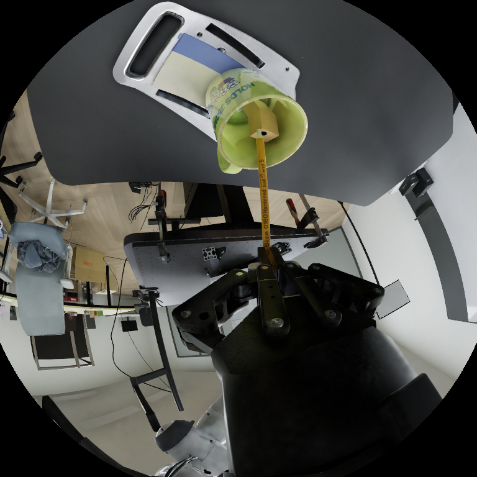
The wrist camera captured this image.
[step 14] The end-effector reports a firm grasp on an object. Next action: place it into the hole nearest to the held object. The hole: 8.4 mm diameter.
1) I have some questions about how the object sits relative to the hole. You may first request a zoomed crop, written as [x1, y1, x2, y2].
[210, 90, 310, 190]
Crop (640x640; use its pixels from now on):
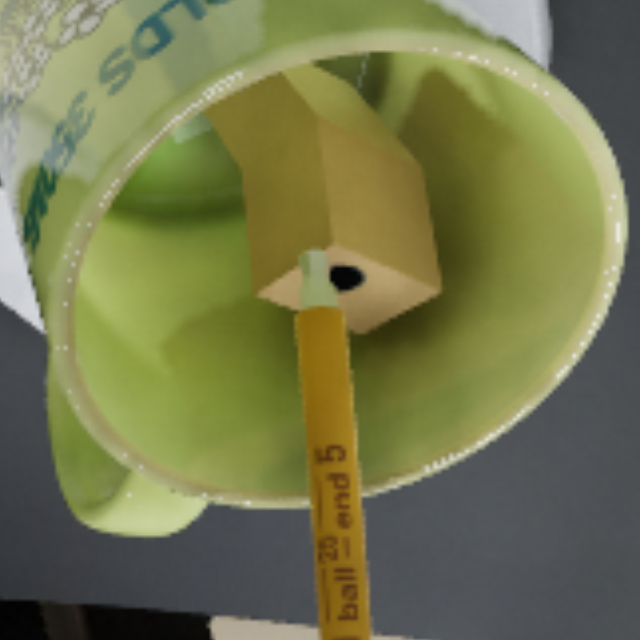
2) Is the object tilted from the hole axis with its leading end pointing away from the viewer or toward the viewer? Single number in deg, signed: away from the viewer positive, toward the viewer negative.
-5.7
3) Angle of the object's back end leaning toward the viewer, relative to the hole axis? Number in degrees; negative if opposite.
-5.7
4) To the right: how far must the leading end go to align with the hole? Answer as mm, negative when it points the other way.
3.3
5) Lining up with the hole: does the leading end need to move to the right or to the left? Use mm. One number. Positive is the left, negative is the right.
-3.3
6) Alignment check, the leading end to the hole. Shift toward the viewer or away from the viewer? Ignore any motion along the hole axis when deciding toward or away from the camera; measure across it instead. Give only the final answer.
away
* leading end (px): (313, 253)
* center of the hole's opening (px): (337, 279)
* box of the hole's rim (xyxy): [311, 266, 362, 291]
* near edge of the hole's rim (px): (336, 266)
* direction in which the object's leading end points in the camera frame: [-0.06, -0.99, -0.12]
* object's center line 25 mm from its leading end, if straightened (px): (328, 389)
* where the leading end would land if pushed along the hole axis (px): (312, 243)
